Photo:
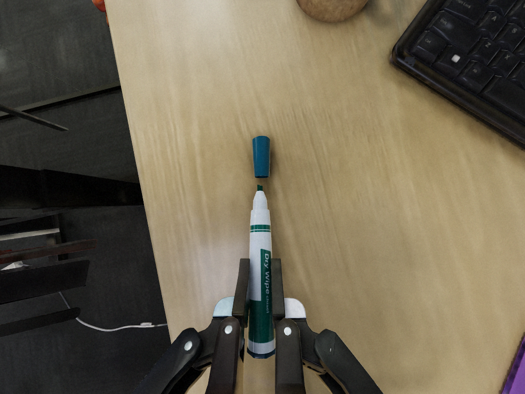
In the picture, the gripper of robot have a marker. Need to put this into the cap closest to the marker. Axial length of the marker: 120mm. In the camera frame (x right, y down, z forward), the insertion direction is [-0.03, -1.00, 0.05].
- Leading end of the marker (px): (259, 184)
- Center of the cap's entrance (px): (261, 176)
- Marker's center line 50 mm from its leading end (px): (259, 241)
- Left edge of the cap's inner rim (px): (254, 177)
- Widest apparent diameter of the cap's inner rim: 14 px
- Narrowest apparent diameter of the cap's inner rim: 2 px
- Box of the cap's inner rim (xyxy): [254, 175, 268, 178]
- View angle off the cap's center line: 80°
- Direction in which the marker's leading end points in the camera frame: [-0.01, -0.95, 0.30]
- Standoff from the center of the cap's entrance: 7.4 mm
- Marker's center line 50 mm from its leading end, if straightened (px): (260, 240)
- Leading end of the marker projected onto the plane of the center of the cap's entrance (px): (259, 176)
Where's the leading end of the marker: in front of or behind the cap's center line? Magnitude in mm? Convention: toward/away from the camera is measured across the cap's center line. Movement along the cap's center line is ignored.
Hard to tell from this view: probably between 16.0 mm in front and 6.0 mm behind. I'd look again from closer, or from another side.
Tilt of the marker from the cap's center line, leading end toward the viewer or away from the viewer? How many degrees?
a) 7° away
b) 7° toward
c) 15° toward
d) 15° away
d
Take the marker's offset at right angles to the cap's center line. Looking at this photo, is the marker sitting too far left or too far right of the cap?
It's sitting too far left.
